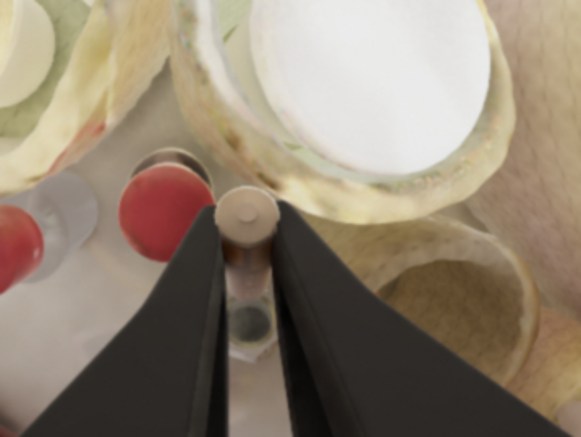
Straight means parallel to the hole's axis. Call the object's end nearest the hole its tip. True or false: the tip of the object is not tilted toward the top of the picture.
False
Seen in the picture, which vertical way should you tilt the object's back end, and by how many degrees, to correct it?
Up, 2°
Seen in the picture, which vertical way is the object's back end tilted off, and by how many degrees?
Down, 2°
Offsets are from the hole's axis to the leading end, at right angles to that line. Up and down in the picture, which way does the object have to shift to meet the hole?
Down
